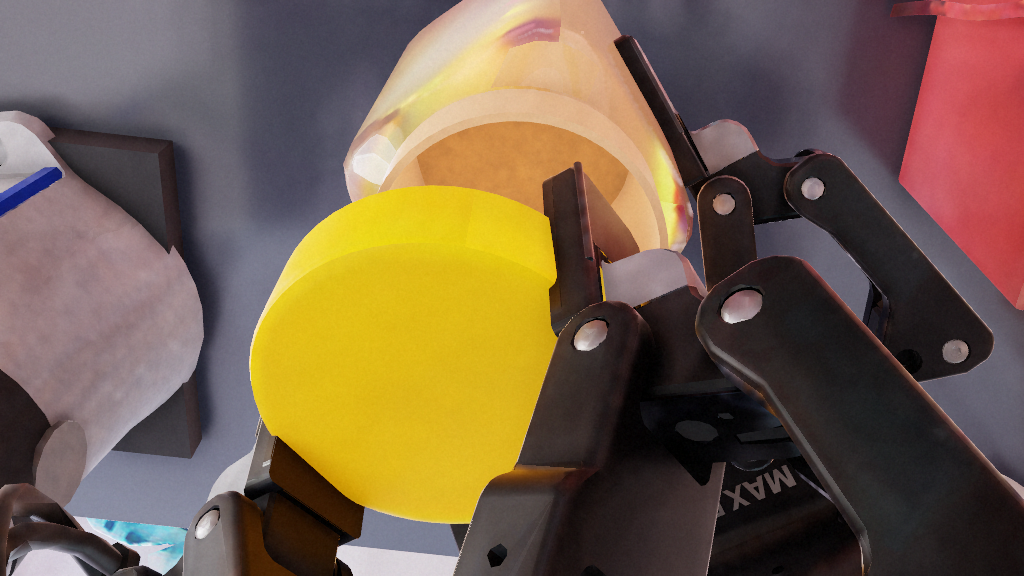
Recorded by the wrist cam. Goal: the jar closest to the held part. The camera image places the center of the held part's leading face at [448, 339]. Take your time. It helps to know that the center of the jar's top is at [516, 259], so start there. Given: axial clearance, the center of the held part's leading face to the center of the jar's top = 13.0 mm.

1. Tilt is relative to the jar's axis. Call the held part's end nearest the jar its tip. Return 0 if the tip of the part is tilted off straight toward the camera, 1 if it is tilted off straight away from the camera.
0
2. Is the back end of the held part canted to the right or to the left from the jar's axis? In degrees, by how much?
0°
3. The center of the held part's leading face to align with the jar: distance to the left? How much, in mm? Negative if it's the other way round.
-10
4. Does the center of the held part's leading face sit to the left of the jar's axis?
yes
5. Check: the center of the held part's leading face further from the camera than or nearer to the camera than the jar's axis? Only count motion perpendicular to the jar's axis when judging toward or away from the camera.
further
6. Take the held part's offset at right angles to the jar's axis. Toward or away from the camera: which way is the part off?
Away from the camera
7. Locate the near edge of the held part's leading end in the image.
[465, 187]
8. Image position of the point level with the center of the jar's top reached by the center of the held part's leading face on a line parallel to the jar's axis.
[455, 300]
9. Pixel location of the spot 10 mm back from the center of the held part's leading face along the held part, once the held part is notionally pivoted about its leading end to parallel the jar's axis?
[441, 373]
